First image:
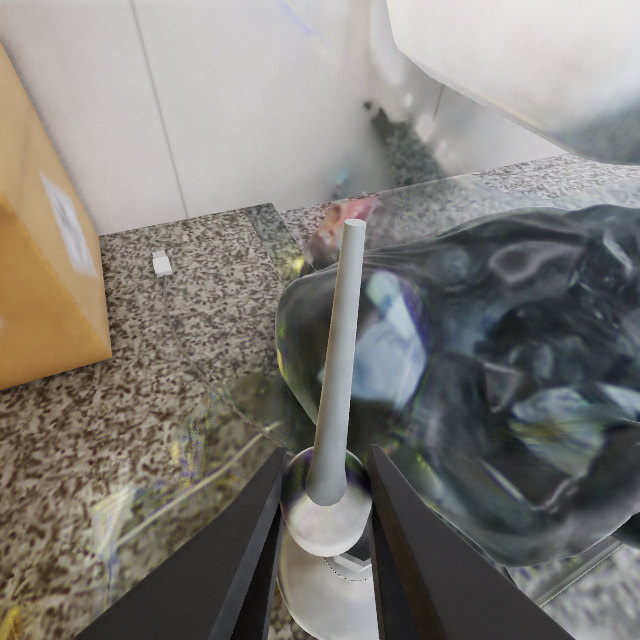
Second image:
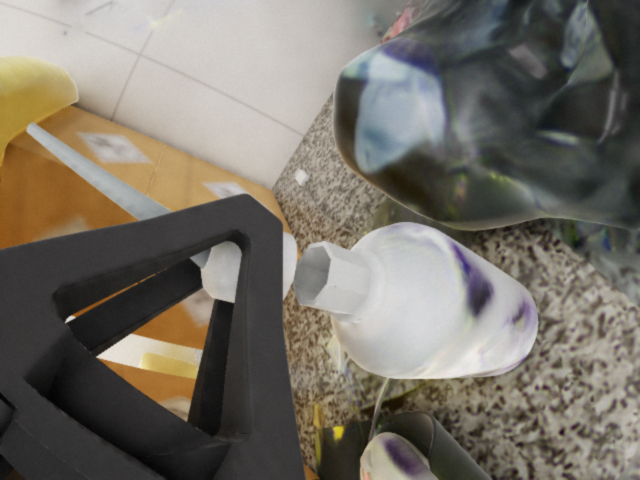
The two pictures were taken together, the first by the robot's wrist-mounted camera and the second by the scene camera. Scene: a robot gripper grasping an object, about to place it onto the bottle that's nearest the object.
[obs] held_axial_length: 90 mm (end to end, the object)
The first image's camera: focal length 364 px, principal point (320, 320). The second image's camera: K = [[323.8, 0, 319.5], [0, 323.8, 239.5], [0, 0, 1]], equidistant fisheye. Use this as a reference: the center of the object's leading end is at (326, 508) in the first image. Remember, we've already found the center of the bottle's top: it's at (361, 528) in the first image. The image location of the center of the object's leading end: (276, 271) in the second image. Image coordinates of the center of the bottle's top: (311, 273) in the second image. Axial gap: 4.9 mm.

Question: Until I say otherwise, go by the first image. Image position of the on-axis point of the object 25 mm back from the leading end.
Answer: (325, 482)
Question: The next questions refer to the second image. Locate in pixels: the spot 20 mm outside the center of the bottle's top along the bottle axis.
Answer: (250, 253)
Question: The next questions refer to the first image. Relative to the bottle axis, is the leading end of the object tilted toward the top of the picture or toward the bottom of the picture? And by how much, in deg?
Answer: down, 1°
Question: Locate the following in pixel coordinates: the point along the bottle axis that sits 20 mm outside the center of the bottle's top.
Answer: (371, 512)
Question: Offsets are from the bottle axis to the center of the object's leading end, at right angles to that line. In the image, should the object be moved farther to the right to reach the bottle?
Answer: Yes
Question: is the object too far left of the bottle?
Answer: yes
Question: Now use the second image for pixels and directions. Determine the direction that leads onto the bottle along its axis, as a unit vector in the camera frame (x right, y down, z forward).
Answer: [0.78, 0.31, 0.54]
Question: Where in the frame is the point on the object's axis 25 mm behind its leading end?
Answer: (200, 249)
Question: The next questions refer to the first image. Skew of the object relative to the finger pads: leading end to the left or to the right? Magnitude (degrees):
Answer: right, 1°
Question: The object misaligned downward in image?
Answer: No
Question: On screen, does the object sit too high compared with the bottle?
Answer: Yes
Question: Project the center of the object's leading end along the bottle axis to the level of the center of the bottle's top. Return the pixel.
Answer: (324, 512)
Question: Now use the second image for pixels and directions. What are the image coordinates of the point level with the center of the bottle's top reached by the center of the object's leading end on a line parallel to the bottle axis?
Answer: (289, 275)
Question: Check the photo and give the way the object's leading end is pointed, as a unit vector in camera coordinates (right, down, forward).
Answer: [0.82, 0.29, 0.49]
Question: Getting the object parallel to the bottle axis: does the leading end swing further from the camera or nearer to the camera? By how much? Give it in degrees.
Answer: further, 4°
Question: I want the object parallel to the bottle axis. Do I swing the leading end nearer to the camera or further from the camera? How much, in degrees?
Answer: further, 4°
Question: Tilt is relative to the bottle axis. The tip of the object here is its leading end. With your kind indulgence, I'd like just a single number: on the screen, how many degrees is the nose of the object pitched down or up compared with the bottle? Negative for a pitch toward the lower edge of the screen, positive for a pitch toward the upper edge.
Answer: +2°
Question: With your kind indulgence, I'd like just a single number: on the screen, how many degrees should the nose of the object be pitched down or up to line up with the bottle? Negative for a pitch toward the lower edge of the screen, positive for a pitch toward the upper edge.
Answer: -2°
